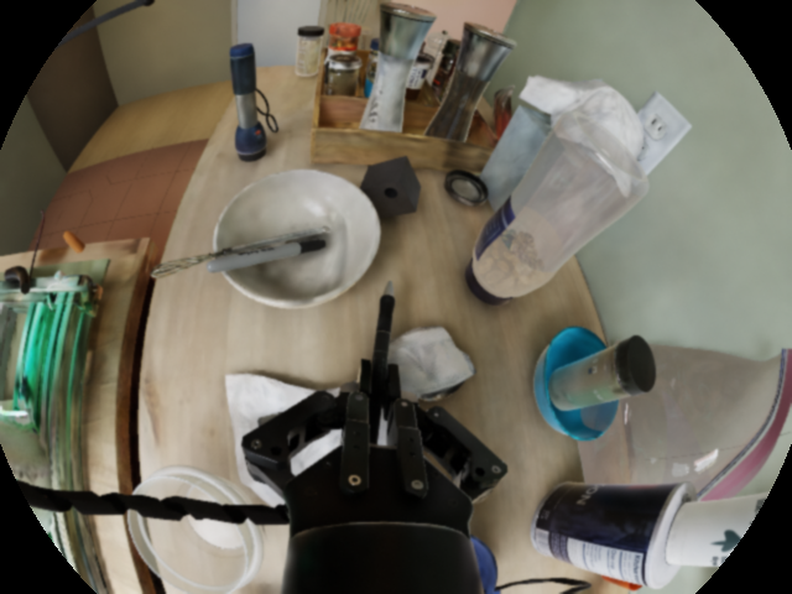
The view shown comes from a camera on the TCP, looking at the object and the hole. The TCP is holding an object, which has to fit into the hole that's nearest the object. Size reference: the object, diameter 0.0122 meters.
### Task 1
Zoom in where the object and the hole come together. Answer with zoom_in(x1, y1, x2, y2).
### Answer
zoom_in(280, 160, 490, 370)
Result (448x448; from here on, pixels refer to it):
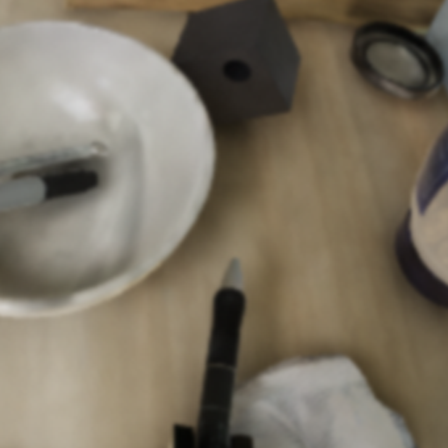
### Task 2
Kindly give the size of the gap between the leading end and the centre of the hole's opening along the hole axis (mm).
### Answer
96 mm
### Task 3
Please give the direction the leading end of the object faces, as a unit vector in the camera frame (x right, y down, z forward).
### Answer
[0.11, -0.87, 0.47]
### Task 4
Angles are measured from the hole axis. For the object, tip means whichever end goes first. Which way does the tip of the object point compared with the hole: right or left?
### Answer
Left
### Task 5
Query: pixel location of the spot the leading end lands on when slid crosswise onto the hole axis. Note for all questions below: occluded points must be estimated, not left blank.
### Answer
(188, 242)
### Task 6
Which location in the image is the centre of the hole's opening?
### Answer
(237, 70)
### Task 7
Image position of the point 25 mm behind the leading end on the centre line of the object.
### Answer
(227, 318)
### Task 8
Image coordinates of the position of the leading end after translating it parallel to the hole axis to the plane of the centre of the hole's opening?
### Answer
(273, 87)
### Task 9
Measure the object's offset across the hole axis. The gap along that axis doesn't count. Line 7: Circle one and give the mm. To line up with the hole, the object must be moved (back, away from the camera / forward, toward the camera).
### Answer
Forward, toward the camera, 4 mm
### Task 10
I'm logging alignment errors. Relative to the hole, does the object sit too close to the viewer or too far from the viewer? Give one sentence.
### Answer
It sits too far from the viewer.
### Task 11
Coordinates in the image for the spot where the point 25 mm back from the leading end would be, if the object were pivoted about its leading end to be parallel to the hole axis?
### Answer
(222, 318)
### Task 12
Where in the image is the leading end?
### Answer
(235, 259)
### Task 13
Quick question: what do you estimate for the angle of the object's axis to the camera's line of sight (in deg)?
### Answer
58.9 deg
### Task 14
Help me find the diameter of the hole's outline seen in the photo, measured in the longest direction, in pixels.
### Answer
29 px
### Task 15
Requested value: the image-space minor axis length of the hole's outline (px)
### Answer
21 px
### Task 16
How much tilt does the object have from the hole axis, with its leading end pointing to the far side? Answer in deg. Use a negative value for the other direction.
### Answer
+0.7
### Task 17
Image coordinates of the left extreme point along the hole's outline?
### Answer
(222, 67)
